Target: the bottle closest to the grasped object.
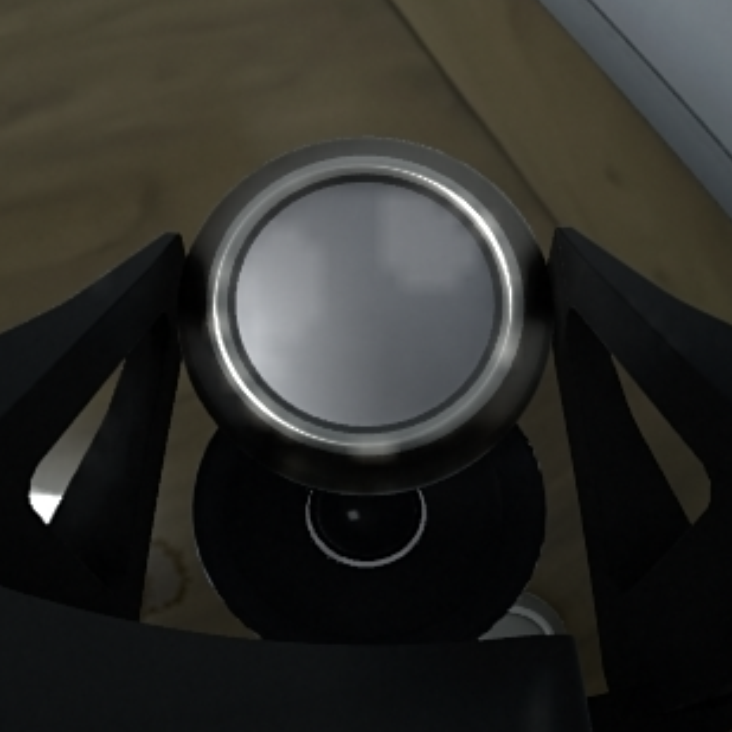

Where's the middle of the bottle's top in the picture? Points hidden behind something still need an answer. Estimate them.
[372, 511]

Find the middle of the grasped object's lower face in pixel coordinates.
[365, 313]

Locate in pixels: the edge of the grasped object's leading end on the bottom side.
[363, 495]

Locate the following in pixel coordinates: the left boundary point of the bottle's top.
[189, 498]

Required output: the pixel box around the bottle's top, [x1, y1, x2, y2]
[189, 349, 547, 673]

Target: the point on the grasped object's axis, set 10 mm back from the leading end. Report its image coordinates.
[365, 301]

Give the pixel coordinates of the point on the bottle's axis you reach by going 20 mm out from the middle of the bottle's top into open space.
[383, 511]

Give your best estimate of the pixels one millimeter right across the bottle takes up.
6.2

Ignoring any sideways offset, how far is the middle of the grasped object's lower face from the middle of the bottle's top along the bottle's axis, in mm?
Can't tell exactly from nearly end-on: probably 0 to 13 mm. A side view would help.

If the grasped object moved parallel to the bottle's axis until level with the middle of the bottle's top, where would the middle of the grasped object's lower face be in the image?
[363, 323]

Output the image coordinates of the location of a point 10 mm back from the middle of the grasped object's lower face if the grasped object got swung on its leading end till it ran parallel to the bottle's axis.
[369, 295]

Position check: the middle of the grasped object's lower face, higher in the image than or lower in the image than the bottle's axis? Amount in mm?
higher, 34.7 mm

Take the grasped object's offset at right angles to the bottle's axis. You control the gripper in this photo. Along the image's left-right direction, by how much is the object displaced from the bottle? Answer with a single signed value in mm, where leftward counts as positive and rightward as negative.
+1.8 mm

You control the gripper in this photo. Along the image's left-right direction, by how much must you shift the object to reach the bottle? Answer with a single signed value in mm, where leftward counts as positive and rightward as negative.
-1.8 mm

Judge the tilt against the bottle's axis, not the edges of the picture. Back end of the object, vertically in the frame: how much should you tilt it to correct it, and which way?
6°, up

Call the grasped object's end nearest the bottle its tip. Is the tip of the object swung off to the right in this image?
Yes.
